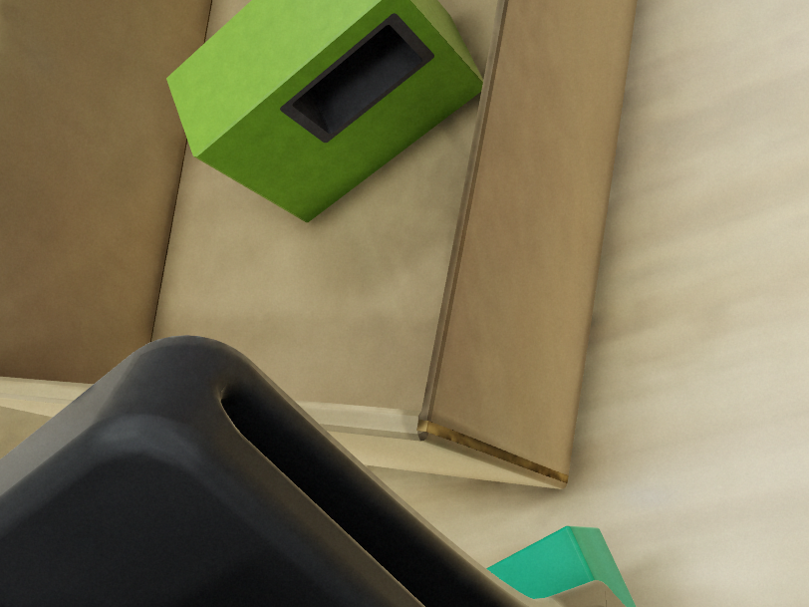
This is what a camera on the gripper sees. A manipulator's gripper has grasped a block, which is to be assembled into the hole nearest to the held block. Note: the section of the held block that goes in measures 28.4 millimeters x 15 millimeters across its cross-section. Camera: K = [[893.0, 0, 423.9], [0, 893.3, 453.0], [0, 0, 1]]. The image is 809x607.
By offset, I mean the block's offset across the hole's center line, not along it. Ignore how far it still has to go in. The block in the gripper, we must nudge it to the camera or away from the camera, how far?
Away from the camera, 3.3 mm.

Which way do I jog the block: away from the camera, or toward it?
away

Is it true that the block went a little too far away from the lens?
No

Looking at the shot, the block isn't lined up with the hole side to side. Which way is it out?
Left

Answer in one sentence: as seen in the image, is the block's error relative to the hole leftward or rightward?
Its error is leftward.
